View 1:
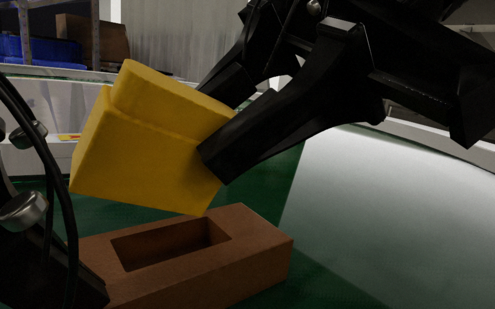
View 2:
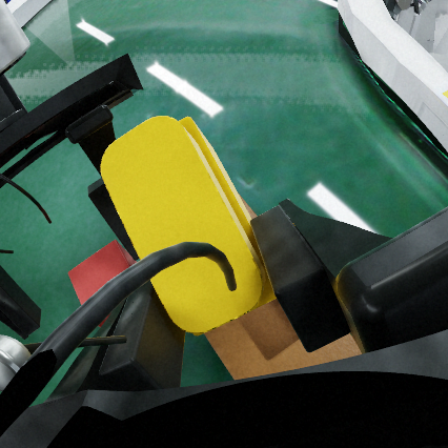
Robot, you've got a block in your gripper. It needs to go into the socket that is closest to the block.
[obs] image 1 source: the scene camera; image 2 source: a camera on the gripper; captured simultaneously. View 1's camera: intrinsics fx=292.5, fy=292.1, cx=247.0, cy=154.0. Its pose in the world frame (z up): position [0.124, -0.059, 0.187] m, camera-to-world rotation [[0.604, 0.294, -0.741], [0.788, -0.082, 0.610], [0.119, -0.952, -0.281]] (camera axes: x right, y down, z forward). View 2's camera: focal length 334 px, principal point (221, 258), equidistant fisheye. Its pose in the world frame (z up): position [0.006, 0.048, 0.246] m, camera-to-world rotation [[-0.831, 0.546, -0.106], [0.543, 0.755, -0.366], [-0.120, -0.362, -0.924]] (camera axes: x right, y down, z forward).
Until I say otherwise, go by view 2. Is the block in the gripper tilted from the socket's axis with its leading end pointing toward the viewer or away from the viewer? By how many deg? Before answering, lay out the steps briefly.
Leading end at (214, 228)
50 mm back along its center line: (179, 221)
If it were straight, that would be at (189, 151)
The difference has a component of 56.8 px toward the viewer
At about 2.92 px/mm, that's 56.8 / 2.92 = 19.5 mm
Its top leans asin(19.5 / 50) = 23° that way, so its leading end points away from the viewer
So: away, 23°
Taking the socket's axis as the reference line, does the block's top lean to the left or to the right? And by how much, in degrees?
left, 7°
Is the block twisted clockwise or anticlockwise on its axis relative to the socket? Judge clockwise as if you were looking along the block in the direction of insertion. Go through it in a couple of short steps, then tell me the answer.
Across its leading end, its midline runs from (180, 164) to (249, 296)
Matched to the socket, that would run from (171, 170) to (259, 290)
So it's rolled about 9° clockwise
So: clockwise
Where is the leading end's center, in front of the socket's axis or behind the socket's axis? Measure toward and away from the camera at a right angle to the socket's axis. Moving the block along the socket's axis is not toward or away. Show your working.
View 2: leading end at (214, 228), socket at (256, 290)
View 1: leading end at (140, 187), socket at (173, 239)
Let g be the gap along the axis, d the offset away from view 2's camera, and s the offset to the right in view 2
s ≈ -13.0 mm
In view 2 it looks 26.7 mm out along the axis: 0.27 g + 0.95 d + 0.14 s = 26.7
In view 1 it looks 25.6 mm out along the axis: 0.84 g - 0.03 d + 0.55 s = 25.6
Solving: g = 39.7 mm, d = 18.7 mm
So: behind
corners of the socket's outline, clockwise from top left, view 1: (109, 239), (207, 216), (233, 239), (126, 273)
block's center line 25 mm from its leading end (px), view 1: (161, 146)
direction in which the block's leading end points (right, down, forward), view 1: [-0.51, 0.82, 0.27]
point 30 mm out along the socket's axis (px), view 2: (255, 271)
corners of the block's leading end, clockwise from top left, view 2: (150, 182), (212, 146), (283, 279), (216, 312)
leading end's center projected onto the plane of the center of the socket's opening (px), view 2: (224, 262)
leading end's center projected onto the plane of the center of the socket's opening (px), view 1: (139, 254)
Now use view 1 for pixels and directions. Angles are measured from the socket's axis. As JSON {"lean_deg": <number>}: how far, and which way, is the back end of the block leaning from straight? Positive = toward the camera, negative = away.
{"lean_deg": 8}
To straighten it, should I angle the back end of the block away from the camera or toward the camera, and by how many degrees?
Away from the camera, 8 degrees
